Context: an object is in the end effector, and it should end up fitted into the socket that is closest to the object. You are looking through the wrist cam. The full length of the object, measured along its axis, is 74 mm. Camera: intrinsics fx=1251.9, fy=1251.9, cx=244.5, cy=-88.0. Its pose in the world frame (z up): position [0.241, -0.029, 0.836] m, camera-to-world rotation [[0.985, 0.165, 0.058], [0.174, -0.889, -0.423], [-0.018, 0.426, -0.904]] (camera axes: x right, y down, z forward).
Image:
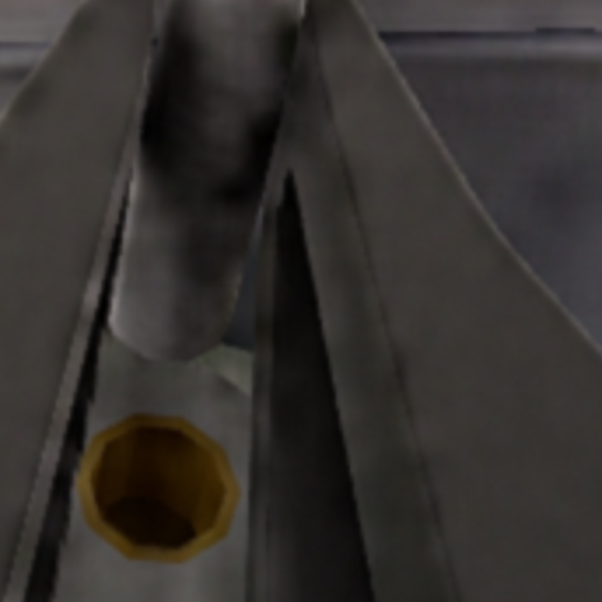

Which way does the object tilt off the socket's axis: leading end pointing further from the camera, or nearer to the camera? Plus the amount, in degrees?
0°
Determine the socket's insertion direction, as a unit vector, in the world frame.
[0.00, -0.98, -0.21]
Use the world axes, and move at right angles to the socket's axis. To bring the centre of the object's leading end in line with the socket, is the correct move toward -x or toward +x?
+x
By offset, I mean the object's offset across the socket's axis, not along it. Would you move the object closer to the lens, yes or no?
Yes
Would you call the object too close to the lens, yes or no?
No
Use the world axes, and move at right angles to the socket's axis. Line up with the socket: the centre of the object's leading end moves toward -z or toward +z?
+z
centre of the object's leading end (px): x=166, y=313
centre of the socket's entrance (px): x=157, y=485
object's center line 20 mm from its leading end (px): x=196, y=166
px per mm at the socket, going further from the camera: 10.4
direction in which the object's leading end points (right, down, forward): [-0.16, 0.79, 0.60]
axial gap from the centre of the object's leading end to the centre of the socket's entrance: 15 mm
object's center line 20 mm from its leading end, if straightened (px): x=198, y=167
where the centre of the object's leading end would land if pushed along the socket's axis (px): x=146, y=405
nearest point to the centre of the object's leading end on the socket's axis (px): x=180, y=394
